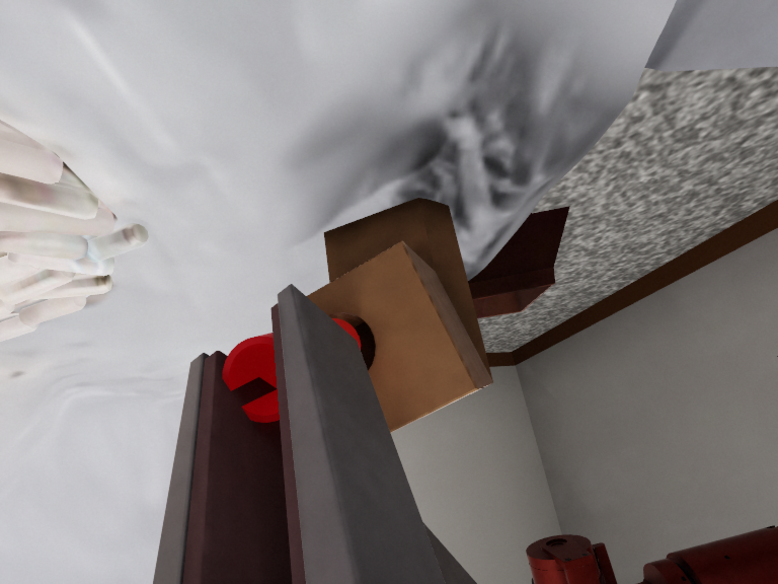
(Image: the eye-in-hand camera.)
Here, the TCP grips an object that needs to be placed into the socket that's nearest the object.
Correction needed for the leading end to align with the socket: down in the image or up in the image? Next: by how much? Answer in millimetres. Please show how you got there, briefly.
Leading end at x=334, y=345, socket at x=341, y=348
Gap along the axis ≈ 3.0 mm
Pushed straight in, it lands at x=339, y=346
Its miss has a component of 2.0 px up in the image
Scale that way ≈ 3.68 px/mm
Offset = 2.0 / 3.68 = 0.5 mm
Answer: 0.5 mm down
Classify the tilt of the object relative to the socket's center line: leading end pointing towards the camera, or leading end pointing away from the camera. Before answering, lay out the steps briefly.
Leading end at x=334, y=345
30 mm back along its center line: x=292, y=365
If it were straight, that would be at x=276, y=340
The difference has a component of 16.7 px towards the camera
At about 4.29 px/mm, that's 16.7 / 4.29 = 3.9 mm
Its rear end leans asin(3.9 / 30) = 7° that way, so its leading end points away from the camera
Answer: Away
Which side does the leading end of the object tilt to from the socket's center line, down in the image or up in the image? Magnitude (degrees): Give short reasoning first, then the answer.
Leading end at x=334, y=345
30 mm back along its center line: x=292, y=365
If it were straight, that would be at x=276, y=340
The difference has a component of 23.8 px down in the image
At about 4.88 px/mm, that's 23.8 / 4.88 = 4.9 mm
Its rear end leans asin(4.9 / 30) = 9° that way, so its leading end points up in the image
Answer: 9° up
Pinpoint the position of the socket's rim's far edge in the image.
x=308, y=345
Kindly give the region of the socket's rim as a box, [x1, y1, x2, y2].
[307, 312, 375, 385]
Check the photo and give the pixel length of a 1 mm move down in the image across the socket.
3.7
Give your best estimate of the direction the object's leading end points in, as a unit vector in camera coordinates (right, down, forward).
[0.18, -0.02, 0.98]
